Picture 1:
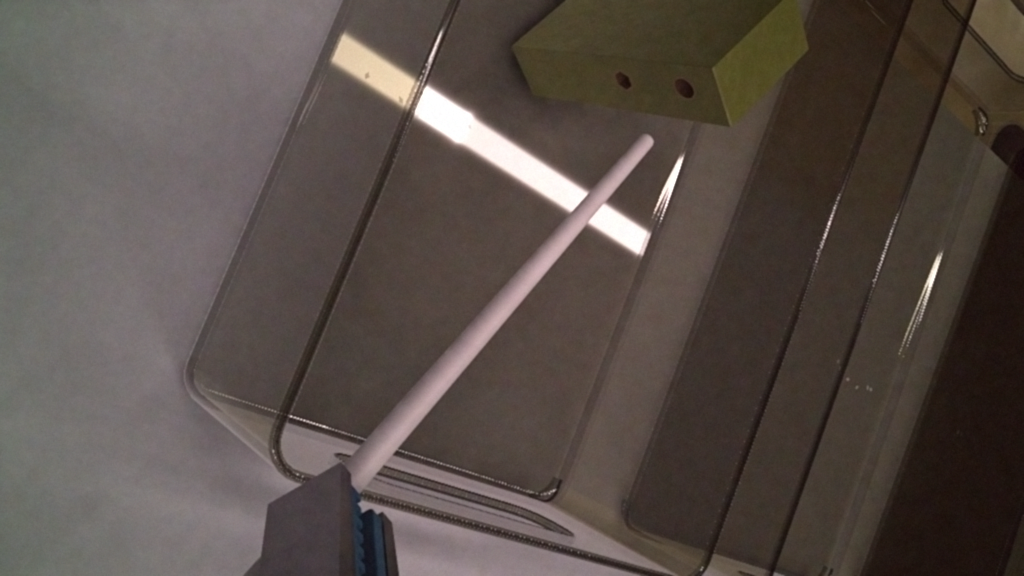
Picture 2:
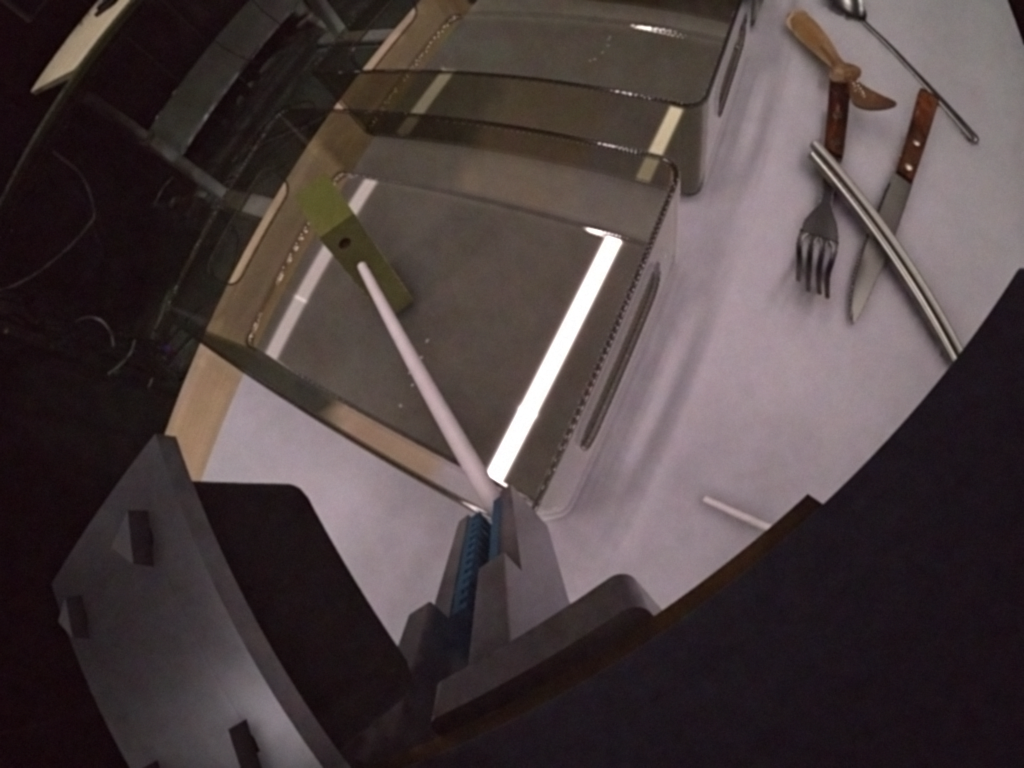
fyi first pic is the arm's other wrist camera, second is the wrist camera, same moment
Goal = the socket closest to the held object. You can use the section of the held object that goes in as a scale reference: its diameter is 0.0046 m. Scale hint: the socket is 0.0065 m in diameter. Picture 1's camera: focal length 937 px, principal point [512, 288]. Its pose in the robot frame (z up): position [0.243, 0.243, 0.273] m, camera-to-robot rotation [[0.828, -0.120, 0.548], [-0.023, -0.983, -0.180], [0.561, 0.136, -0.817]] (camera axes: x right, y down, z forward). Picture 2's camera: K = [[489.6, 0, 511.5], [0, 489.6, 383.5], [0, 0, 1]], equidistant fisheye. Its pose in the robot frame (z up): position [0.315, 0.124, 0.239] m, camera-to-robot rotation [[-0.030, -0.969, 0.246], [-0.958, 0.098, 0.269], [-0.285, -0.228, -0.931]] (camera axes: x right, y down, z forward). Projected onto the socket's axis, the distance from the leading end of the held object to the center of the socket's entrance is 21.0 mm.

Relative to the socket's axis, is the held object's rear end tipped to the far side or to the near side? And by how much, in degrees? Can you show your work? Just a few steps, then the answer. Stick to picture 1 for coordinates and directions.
If it were straight, the held object would be seen about 57° from end-on
It's seen about 48° from end-on
Its rear end leans 57 - 48 = 9° to the near side, so its leading end points to the far side
=> 9° to the near side

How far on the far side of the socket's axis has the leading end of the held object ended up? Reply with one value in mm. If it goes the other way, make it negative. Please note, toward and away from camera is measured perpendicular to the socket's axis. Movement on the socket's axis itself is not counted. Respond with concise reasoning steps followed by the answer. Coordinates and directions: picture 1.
Picture 1: leading end at [648, 138], socket at [684, 88]
Picture 2: leading end at [361, 265], socket at [344, 243]
Let g be the gap along the axis, d the offset away from picture 1's camera, and s the offset downward in picture 1
s ≈ 3.0 mm
In picture 1 it looks 15.8 mm out along the axis: 0.81 g + 0.59 d = 15.8
In picture 2 it looks 1.0 mm across the axis (right is positive): 0.65 d + 0.76 s = 1.0
Solving: g = 20.9 mm, d = -2.0 mm
=> -2.0
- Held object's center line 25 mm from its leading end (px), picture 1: [599, 194]
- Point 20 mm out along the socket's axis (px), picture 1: [640, 131]
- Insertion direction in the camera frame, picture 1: [0.67, -0.66, 0.35]
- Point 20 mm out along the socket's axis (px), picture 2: [361, 269]
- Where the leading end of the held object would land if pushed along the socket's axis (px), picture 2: [343, 237]
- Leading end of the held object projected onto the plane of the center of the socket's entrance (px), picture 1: [694, 93]
